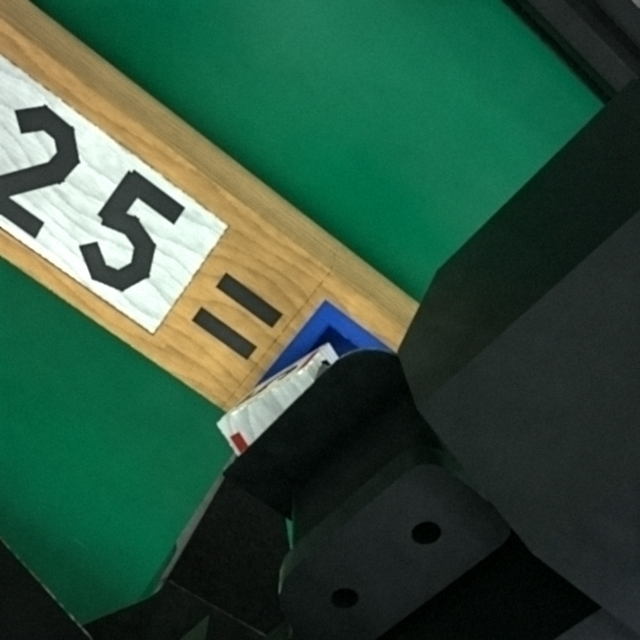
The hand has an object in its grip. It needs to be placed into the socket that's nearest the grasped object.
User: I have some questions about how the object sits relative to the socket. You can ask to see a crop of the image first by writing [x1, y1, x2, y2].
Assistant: [120, 280, 390, 550]
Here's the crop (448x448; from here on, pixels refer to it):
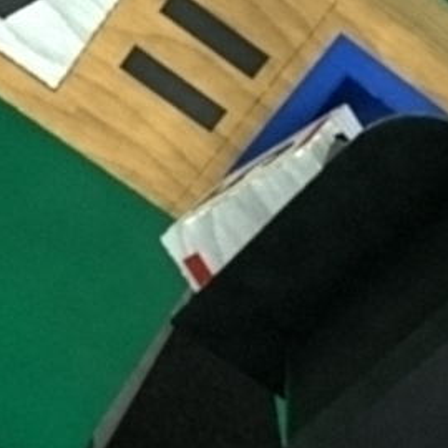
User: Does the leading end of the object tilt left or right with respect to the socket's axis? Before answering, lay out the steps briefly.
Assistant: Leading end at [325, 208]
10 mm back along its center line: [312, 227]
If it were straight, that would be at [320, 235]
The difference has a component of 8.4 px left
At about 5.59 px/mm, that's 8.4 / 5.59 = 1.5 mm
Its tail end leans asin(1.5 / 10) = 9° that way, so its leading end points right
Answer: right
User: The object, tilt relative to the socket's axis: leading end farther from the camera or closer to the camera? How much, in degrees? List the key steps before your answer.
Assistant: Leading end at [325, 208]
10 mm back along its center line: [312, 227]
If it were straight, that would be at [320, 235]
The difference has a component of 6.2 px closer to the camera
At about 4.91 px/mm, that's 6.2 / 4.91 = 1.3 mm
Its tail end leans asin(1.3 / 10) = 7° that way, so its leading end points farther from the camera
Answer: 7° farther
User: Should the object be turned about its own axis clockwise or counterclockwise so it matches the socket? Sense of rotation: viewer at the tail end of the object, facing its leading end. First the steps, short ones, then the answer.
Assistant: Across its leading end, its midline runs from [281, 142] to [368, 273]
Matched to the socket, that would run from [264, 157] to [386, 259]
So it's rolled about 18° clockwise
Answer: counterclockwise
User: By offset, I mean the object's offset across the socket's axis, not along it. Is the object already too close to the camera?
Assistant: No
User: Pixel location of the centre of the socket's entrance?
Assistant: [361, 183]
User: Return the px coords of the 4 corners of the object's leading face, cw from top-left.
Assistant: [220, 180], [346, 102], [434, 237], [305, 308]
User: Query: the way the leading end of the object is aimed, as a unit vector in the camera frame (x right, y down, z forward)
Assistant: [0.21, -0.18, 0.96]
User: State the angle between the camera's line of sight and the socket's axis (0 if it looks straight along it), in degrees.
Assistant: 27
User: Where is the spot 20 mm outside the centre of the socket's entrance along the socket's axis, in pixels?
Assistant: [356, 236]
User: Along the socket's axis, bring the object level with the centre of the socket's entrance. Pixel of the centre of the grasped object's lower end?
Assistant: [327, 194]
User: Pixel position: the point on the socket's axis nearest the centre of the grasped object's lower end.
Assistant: [360, 197]
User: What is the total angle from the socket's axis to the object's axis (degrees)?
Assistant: 11
